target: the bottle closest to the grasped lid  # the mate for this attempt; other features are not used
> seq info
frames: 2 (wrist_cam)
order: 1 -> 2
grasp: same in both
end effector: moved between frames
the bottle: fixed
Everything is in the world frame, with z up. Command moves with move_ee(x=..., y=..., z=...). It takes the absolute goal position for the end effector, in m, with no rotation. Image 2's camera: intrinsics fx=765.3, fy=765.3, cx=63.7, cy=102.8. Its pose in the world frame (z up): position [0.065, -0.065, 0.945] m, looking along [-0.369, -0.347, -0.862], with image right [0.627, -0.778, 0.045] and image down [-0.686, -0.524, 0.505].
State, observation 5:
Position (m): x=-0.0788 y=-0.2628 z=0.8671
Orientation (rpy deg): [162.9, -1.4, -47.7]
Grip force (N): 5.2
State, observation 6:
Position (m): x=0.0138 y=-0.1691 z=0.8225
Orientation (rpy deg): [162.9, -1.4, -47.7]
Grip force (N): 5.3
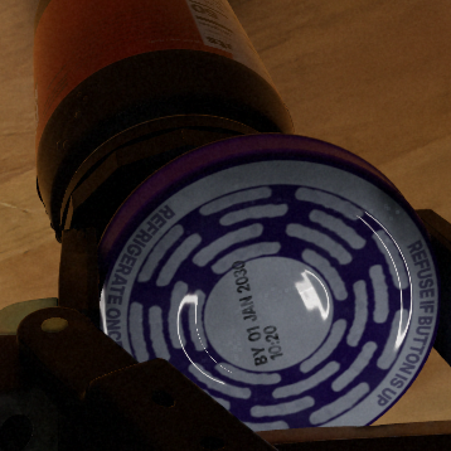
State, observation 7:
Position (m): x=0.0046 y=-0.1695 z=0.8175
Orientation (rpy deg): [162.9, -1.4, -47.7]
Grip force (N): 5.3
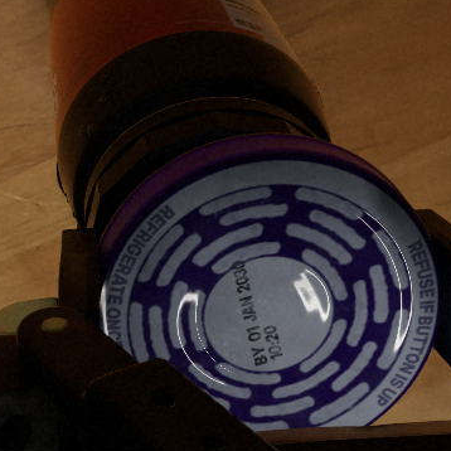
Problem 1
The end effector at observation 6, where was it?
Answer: x=0.0138 y=-0.1691 z=0.8225

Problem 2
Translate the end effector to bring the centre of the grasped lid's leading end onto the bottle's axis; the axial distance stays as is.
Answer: move_ee(x=-0.0007, y=-0.1714, z=0.8175)

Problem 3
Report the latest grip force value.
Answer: 5.3 N

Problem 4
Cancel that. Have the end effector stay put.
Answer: move_ee(x=0.0046, y=-0.1695, z=0.8175)
